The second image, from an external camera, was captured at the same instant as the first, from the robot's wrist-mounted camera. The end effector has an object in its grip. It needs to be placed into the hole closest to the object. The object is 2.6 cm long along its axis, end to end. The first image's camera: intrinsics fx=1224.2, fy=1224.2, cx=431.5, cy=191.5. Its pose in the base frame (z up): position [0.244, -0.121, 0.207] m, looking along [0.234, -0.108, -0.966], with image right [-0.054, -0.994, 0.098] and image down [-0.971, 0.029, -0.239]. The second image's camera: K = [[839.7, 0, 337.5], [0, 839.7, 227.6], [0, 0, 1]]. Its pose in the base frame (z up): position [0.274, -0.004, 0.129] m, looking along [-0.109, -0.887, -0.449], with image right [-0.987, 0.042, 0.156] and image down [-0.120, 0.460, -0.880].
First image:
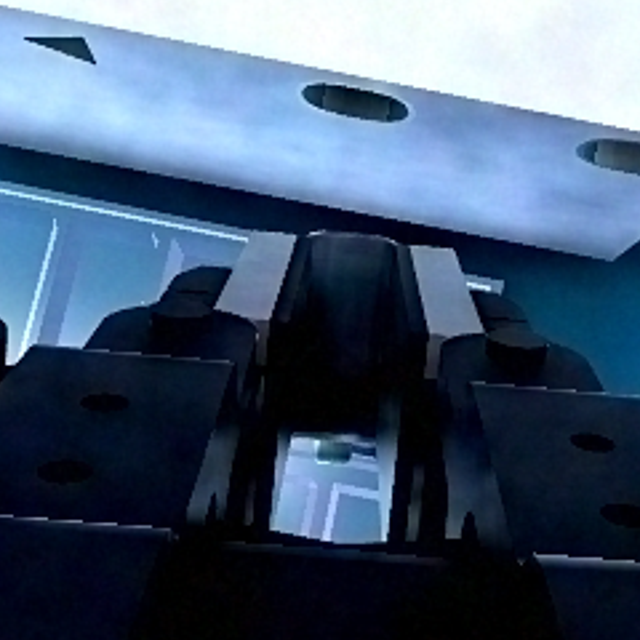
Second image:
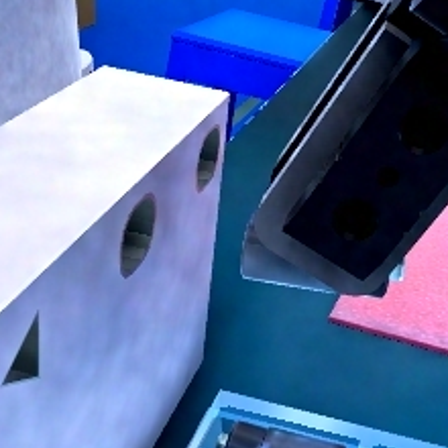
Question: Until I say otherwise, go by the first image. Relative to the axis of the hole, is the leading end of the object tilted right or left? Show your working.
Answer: Leading end at [352, 241]
20 mm back along its center line: [336, 407]
If it were straight, that would be at [320, 405]
The difference has a component of 16.5 px right
At about 8.57 px/mm, that's 16.5 / 8.57 = 1.9 mm
Its rear end leans asin(1.9 / 20) = 5° that way, so its leading end points left
Answer: left
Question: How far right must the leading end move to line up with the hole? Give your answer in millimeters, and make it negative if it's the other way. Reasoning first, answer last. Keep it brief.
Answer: Leading end at [352, 241], hole at [355, 103]
Gap along the axis ≈ 17.7 mm
Pushed straight in, it lands at [378, 104]
Its miss has a component of 23.0 px right
Scale that way ≈ 8.0 px/mm
Offset = 23.0 / 8.0 = 2.9 mm
Answer: -2.9
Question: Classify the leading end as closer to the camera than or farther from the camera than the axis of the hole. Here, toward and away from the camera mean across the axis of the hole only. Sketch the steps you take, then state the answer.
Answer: The first image: leading end at [352, 241], hole at [355, 103]
The second image: leading end at [247, 242], hole at [138, 234]
Let g be the gap along the axis, d the offset away from the first image's camera, and s the offset to the right in the first image
s ≈ 2.9 mm
In the first image it looks 16.4 mm out along the axis: 0.95 g + 0.31 d = 16.4
In the second image it looks -2.8 mm across the axis (down is positive): 0.87 d - 0.49 s = -2.8
Solving: g = 17.8 mm, d = -1.6 mm
Answer: closer
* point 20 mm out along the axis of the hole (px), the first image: [324, 256]
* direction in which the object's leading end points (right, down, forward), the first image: [0.07, -0.96, 0.26]
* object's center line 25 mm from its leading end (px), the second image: [395, 267]
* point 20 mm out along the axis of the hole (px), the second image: [254, 261]
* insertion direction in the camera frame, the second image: [-0.97, -0.22, 0.09]
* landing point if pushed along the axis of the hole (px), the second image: [145, 219]
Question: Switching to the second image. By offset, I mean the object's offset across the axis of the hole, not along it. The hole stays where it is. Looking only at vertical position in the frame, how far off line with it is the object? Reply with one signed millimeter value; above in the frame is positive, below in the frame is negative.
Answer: +2.8 mm
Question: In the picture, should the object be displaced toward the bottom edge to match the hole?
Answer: Yes
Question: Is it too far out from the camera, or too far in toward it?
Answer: Too far out from the camera, 1.7 mm.
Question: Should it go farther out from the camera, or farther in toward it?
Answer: Farther in toward the camera, 1.7 mm.
